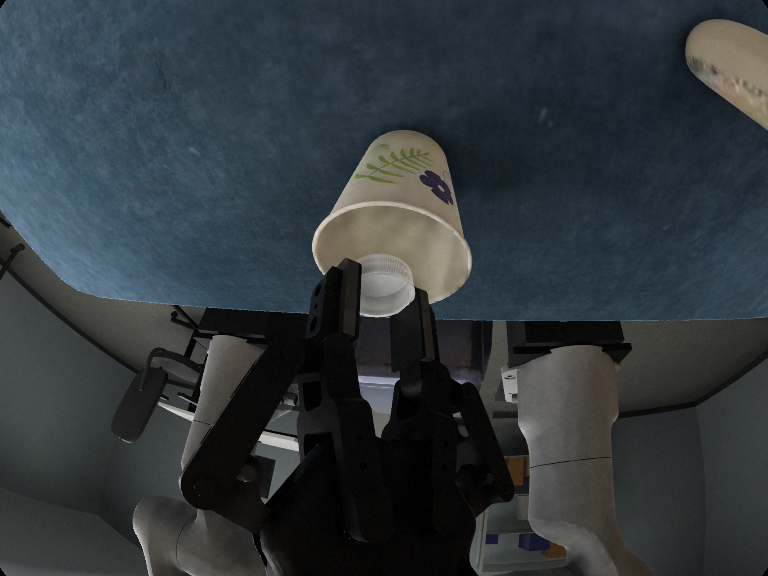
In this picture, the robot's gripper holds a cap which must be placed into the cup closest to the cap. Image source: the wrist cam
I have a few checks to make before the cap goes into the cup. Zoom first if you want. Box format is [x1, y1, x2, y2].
[240, 90, 560, 410]
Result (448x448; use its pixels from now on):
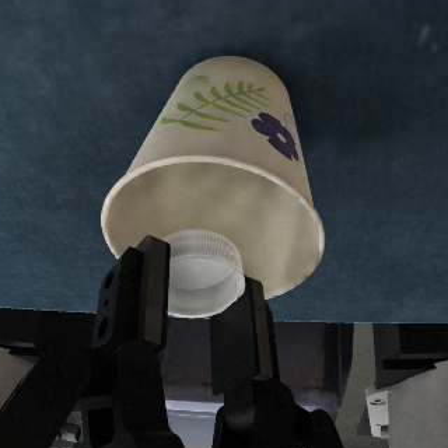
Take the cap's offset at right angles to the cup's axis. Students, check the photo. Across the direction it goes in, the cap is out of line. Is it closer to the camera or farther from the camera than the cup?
Farther
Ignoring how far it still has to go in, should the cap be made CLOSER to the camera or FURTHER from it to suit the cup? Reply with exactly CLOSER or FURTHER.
CLOSER
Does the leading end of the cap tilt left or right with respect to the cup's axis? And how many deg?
10.2 degrees left
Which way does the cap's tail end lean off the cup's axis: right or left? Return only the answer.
Right
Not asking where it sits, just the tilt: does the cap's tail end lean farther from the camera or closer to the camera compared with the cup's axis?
Closer
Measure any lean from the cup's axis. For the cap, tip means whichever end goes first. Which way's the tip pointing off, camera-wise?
Away from the camera.
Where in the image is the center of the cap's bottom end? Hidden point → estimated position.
(193, 259)
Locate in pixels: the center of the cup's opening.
(210, 243)
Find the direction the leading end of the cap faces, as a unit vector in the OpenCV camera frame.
[-0.06, -0.77, 0.64]
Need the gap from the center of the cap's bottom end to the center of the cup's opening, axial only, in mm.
3.0
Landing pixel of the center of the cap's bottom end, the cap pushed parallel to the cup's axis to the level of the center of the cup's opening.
(194, 252)
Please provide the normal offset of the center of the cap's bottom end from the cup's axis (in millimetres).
7.7
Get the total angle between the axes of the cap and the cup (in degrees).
11.5
